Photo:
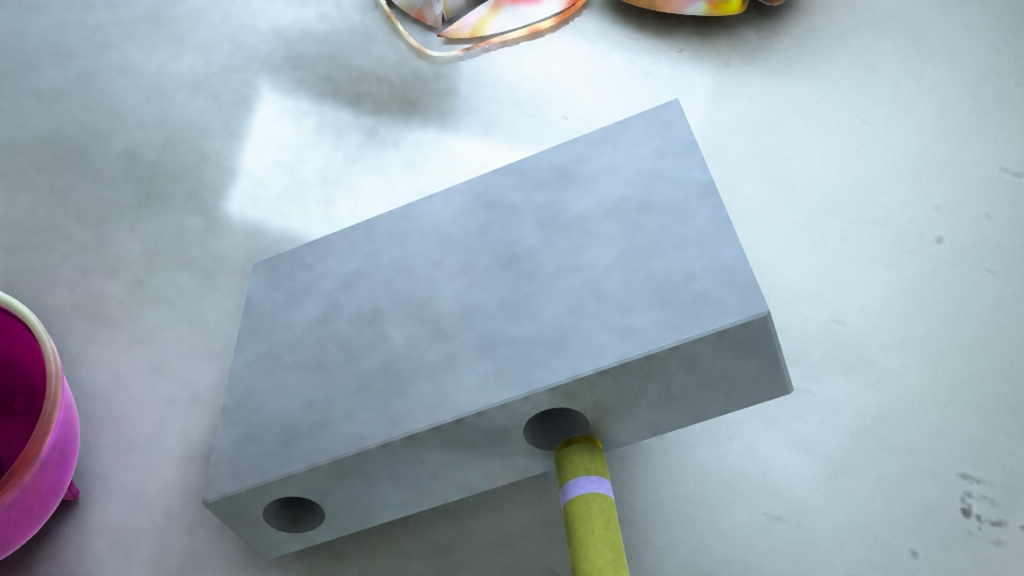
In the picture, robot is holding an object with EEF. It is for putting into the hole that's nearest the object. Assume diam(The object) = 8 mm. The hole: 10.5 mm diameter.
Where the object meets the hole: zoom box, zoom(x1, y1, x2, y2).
zoom(450, 316, 710, 576)
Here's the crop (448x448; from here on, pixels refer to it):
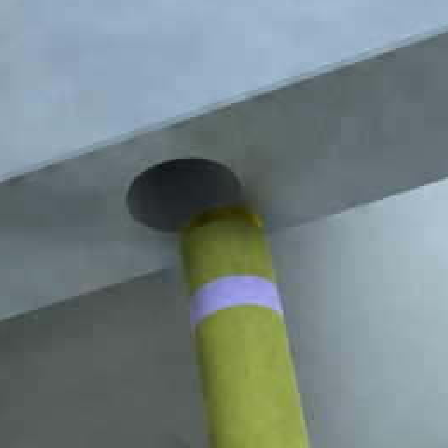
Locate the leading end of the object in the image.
(220, 227)
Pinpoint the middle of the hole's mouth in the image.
(183, 195)
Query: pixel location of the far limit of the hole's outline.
(189, 232)
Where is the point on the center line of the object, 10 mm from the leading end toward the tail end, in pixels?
(236, 318)
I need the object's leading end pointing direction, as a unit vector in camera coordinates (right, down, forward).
[-0.09, -0.67, 0.73]
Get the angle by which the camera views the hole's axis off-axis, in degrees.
50
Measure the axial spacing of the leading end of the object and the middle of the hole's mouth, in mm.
0.4
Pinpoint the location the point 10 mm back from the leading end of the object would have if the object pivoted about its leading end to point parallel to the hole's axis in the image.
(235, 316)
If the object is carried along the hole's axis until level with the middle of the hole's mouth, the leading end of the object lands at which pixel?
(219, 224)
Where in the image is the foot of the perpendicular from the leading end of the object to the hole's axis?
(183, 198)
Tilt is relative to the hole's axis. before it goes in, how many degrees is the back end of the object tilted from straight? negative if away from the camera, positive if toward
-2°
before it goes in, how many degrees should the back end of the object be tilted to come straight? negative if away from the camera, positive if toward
+2°
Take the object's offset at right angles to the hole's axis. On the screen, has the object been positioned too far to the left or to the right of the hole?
It has been positioned too far to the right.
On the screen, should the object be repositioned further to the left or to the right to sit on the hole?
It should be repositioned further to the left.
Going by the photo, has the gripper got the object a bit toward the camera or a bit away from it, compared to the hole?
A bit away from the camera, 4.8 mm.
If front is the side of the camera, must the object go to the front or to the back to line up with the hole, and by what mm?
To the front, 4.8 mm.
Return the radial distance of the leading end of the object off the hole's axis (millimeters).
5.6
